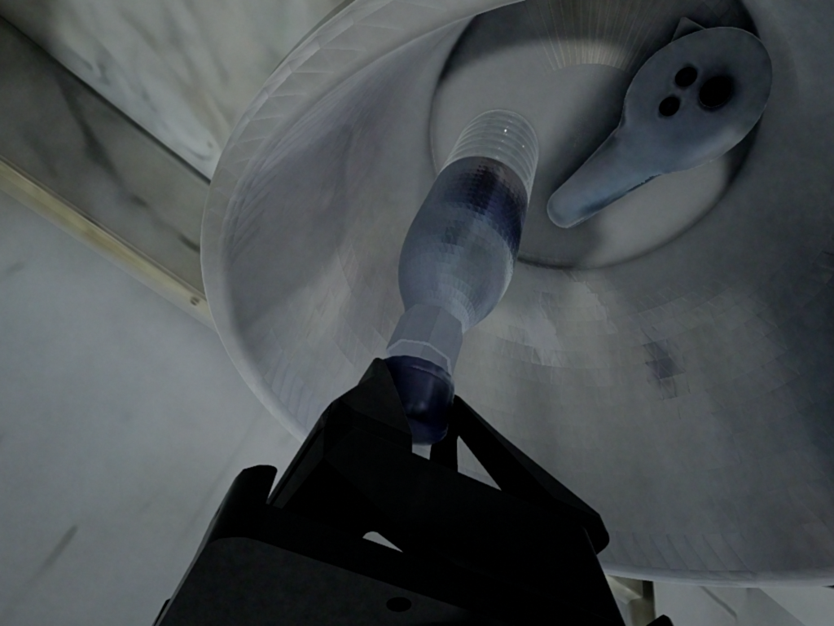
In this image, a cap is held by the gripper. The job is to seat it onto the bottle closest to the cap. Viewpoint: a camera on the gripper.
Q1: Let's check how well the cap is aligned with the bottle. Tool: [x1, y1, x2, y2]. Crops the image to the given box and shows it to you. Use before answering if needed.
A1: [380, 320, 500, 440]
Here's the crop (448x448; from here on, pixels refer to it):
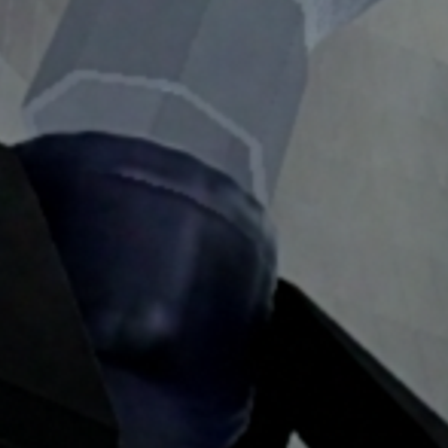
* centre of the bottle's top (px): (144, 159)
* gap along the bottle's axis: 0.29 cm
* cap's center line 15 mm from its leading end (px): (100, 328)
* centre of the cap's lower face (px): (131, 208)
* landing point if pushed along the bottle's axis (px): (138, 187)
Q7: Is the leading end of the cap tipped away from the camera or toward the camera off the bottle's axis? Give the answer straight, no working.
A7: toward
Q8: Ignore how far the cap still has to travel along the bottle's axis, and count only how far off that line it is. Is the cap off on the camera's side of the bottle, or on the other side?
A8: the other side
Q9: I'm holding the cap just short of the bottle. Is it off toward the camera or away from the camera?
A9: It's off away from the camera.
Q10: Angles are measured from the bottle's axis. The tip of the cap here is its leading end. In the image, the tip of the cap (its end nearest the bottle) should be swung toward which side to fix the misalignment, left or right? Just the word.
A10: right
